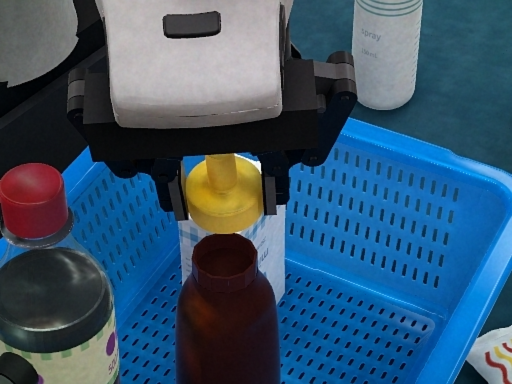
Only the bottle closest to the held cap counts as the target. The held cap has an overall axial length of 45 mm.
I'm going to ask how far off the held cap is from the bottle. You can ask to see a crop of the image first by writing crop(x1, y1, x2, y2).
crop(130, 100, 330, 300)
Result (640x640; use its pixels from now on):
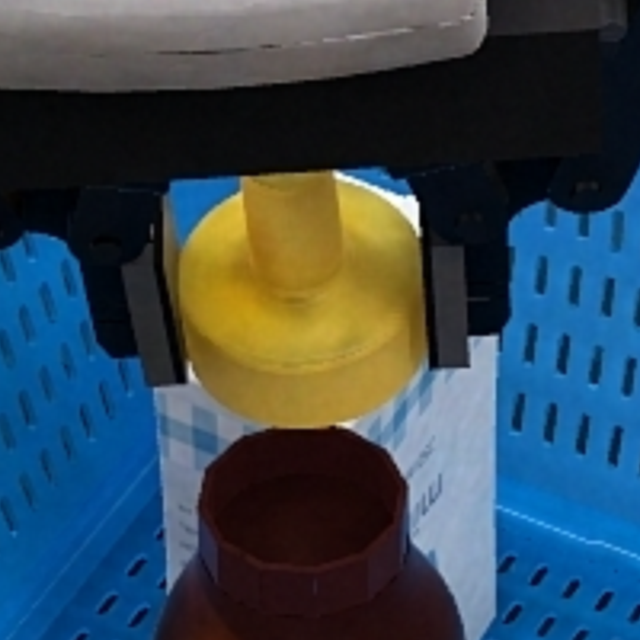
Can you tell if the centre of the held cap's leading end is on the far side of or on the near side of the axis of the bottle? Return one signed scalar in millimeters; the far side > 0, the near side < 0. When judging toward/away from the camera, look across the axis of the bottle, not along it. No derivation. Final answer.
+18
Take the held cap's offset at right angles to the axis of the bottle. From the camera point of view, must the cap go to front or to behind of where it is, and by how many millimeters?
To front, 18 mm
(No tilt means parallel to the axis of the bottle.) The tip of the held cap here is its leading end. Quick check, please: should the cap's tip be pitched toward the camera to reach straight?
Yes
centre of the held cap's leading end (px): [308, 331]
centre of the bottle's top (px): [302, 496]
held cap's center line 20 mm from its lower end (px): [297, 254]
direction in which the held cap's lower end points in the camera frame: [0.07, 0.63, 0.78]
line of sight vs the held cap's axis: 38.8°
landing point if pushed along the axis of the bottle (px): [311, 419]
